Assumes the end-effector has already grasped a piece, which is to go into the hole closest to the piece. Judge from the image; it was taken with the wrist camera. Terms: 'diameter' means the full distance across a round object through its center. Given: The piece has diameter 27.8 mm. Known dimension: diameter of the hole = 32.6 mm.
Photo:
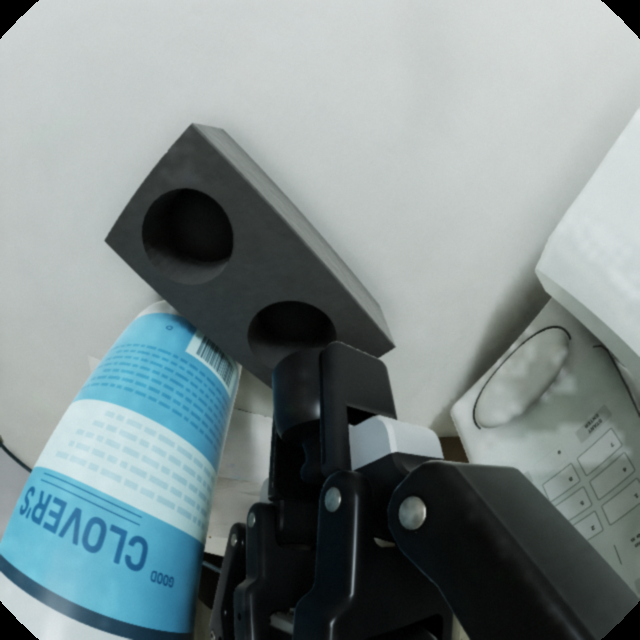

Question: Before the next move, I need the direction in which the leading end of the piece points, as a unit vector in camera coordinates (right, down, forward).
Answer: [-0.13, -0.73, 0.67]
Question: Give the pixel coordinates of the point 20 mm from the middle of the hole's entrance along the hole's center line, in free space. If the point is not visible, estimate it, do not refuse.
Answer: (288, 378)
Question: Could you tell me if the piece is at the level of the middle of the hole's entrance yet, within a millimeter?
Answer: No
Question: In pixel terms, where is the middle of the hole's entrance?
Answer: (291, 340)
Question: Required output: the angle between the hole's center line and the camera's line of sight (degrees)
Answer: 37
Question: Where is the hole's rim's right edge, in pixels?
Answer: (336, 341)
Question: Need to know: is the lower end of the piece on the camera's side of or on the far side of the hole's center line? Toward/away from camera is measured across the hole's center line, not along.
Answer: Far side
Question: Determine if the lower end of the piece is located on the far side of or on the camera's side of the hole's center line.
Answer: Far side
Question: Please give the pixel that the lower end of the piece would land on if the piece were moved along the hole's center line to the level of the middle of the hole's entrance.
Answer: (313, 346)
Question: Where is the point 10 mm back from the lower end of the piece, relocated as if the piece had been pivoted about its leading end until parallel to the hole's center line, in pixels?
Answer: (314, 393)
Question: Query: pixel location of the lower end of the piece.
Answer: (313, 371)
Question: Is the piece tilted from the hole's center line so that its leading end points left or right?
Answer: Left
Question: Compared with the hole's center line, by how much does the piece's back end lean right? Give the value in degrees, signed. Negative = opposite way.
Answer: 7
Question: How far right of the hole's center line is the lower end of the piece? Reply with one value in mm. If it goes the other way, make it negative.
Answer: 7.9
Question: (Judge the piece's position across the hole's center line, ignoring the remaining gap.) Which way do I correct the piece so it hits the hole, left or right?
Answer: left
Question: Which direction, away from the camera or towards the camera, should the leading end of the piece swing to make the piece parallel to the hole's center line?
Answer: Away
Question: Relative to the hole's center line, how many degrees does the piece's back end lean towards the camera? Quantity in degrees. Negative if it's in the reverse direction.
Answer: -15
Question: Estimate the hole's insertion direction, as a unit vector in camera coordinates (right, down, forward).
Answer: [-0.03, -0.54, 0.84]
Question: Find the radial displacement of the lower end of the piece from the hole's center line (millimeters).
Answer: 8.2
